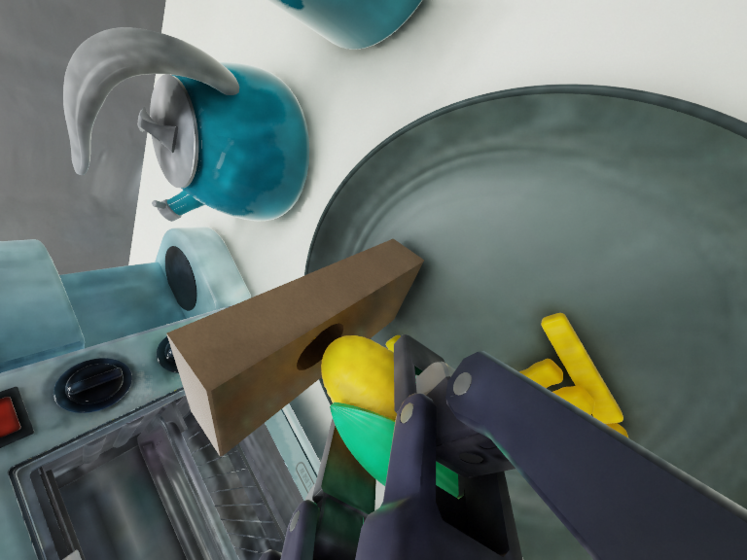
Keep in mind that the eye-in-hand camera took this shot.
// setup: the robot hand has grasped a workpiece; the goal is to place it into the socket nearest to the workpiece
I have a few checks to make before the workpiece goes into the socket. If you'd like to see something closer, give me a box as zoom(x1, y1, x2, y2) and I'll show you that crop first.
zoom(270, 260, 410, 400)
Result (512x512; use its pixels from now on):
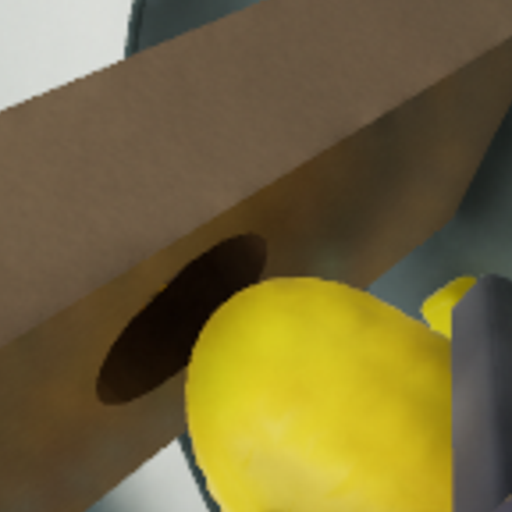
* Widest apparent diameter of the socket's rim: 231 px
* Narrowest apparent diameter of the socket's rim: 75 px
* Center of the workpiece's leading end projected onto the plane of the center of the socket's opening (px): (203, 295)

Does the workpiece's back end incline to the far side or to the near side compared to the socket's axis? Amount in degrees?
4° to the far side

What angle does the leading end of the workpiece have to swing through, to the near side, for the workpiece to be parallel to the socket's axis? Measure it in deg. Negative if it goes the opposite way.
-4
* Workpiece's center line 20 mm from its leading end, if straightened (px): (336, 427)
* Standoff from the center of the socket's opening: 3.1 mm
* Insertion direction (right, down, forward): [-0.73, -0.58, 0.36]
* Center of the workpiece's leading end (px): (220, 311)
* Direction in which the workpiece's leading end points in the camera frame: [-0.73, -0.61, 0.31]
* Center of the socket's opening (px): (187, 319)
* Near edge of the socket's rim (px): (156, 290)
